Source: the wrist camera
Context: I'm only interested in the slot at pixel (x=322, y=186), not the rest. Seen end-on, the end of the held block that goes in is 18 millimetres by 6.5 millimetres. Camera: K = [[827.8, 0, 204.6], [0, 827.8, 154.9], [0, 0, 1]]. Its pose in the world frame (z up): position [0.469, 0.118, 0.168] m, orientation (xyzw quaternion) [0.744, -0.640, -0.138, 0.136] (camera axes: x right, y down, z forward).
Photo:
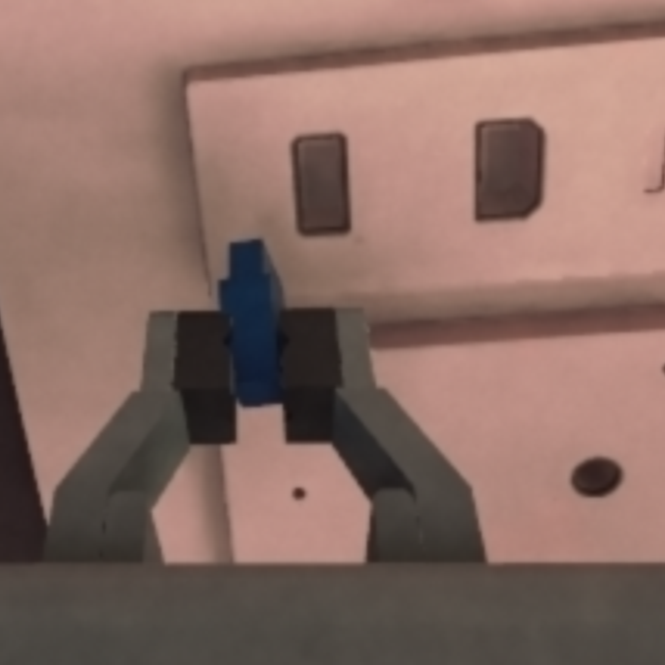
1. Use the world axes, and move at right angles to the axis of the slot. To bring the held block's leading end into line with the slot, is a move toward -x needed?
no
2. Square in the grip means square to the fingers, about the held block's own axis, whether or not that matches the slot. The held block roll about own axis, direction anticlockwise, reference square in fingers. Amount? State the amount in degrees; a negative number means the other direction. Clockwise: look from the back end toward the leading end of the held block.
12
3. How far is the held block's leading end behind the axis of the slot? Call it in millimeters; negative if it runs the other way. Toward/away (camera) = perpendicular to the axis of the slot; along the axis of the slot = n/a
8.0
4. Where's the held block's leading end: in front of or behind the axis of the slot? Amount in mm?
8.0 mm behind
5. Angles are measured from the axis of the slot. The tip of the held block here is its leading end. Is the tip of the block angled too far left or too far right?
Too far right
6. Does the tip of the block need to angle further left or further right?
Further left
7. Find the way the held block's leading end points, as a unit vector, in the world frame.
[0.44, 0.08, -0.89]
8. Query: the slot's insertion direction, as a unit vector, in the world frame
[0.00, 0.00, -1.00]
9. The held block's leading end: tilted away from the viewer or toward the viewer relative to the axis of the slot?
toward
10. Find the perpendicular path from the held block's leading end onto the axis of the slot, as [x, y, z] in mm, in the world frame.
[12.0, -11.6, 0.0]
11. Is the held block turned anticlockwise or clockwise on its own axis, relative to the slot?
anticlockwise
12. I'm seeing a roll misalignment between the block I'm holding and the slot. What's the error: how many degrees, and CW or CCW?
10° CCW
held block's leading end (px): (257, 266)
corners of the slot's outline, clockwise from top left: (297, 141), (341, 137), (345, 228), (304, 232)
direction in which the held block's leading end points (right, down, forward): [0.02, -0.75, 0.66]
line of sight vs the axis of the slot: 25°
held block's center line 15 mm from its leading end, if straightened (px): (259, 310)
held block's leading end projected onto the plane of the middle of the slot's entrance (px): (255, 230)
